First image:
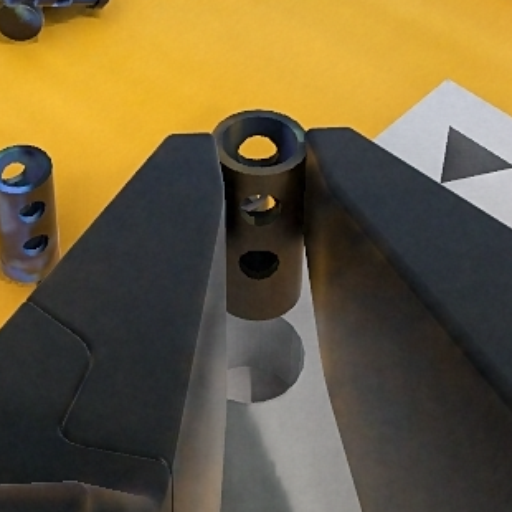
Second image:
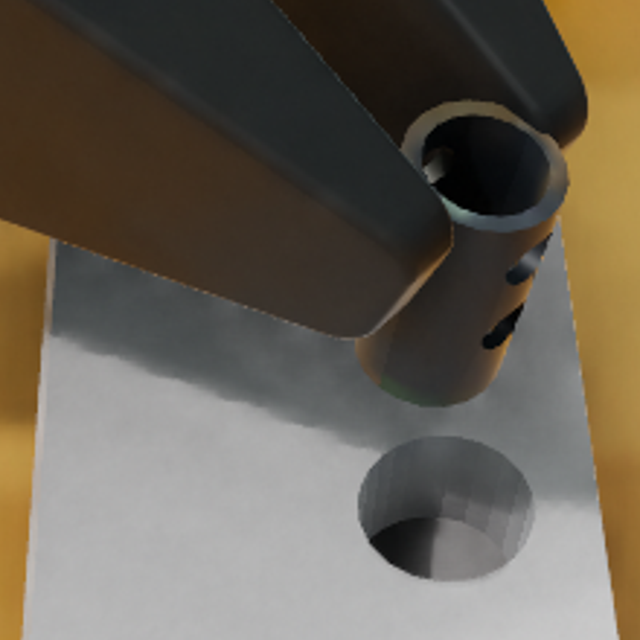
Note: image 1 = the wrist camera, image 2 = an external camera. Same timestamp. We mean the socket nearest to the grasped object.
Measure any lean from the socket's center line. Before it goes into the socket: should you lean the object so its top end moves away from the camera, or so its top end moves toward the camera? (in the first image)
toward
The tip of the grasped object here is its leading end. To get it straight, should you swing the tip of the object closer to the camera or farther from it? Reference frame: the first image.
farther
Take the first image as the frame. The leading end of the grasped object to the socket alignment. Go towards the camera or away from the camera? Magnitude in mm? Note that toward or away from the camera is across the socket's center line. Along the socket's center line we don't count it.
away, 3 mm
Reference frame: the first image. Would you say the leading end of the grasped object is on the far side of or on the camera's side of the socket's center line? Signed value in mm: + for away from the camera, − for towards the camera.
-3
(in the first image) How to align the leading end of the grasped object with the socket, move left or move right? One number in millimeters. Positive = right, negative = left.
0
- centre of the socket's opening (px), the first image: [249, 353]
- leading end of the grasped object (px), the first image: [256, 288]
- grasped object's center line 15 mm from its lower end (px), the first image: [259, 167]
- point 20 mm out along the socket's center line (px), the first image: [252, 226]
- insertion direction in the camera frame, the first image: [0.01, 0.79, 0.62]
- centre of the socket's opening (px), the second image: [447, 506]
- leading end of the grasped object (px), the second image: [428, 349]
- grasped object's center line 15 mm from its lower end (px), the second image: [475, 199]
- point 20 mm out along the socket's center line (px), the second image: [484, 327]
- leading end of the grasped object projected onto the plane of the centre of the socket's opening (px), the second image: [406, 481]
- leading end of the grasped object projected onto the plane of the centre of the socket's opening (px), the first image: [253, 381]
